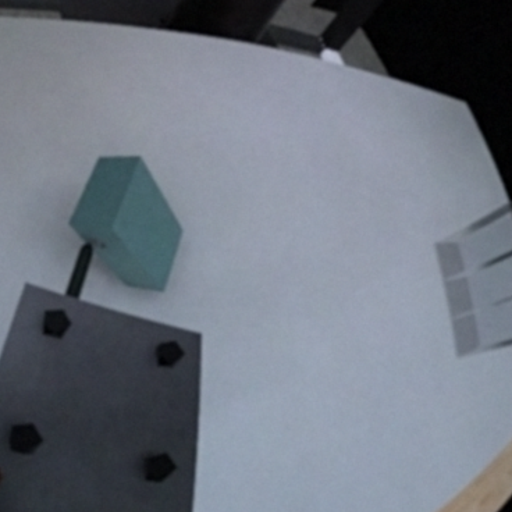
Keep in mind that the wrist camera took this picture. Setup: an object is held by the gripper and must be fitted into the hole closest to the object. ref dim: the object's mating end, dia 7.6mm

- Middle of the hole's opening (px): [97, 243]
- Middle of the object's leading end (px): [89, 243]
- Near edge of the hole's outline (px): [98, 240]
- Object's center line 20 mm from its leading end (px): [78, 275]
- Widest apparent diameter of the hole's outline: 17 px
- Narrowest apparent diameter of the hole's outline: 6 px
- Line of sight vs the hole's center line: 68°
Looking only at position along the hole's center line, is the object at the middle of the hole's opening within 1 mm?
Yes
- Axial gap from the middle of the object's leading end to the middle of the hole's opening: 0.06 cm
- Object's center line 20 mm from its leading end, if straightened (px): [74, 277]
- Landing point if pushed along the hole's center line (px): [89, 242]
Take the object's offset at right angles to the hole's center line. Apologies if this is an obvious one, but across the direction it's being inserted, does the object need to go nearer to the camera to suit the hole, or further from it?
nearer
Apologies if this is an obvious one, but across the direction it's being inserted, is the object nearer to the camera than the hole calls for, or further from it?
further
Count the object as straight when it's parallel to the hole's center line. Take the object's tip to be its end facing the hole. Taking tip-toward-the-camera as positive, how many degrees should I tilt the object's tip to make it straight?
13 degrees
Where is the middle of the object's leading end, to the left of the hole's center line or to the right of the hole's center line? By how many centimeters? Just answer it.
0.41 cm left
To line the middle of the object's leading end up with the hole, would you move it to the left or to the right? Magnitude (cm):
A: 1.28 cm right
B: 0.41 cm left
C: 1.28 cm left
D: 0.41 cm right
D
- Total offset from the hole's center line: 0.50 cm
